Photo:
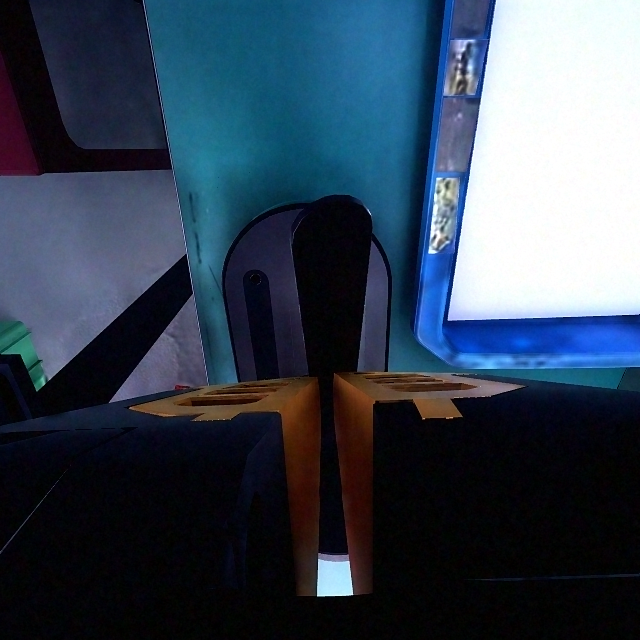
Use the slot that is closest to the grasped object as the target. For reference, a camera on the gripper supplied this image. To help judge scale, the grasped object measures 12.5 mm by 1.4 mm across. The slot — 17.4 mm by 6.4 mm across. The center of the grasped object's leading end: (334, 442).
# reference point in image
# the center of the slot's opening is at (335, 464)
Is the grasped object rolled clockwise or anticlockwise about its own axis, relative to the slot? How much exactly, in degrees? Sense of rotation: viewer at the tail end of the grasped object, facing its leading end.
anticlockwise, 14°
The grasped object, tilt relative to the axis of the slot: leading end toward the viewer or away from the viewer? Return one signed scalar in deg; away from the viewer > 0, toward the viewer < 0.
5
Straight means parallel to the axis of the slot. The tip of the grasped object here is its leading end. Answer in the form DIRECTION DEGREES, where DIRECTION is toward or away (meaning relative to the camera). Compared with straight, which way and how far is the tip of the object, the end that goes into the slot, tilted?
away 5
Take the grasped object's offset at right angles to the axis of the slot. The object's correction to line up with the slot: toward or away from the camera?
Toward
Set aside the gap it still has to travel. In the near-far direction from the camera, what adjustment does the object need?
Move it nearer the camera.
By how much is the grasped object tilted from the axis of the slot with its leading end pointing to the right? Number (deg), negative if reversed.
0
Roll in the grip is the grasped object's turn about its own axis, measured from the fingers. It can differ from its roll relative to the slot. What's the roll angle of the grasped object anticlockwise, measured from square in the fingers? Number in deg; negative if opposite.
14
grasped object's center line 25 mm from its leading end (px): (333, 421)
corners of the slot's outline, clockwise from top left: (314, 457), (356, 455), (357, 471), (314, 473)
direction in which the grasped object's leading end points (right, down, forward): [0.03, 0.56, 0.83]
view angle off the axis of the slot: 17°
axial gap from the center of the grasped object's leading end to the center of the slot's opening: 11 mm
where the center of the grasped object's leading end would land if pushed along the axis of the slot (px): (334, 452)
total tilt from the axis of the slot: 5°
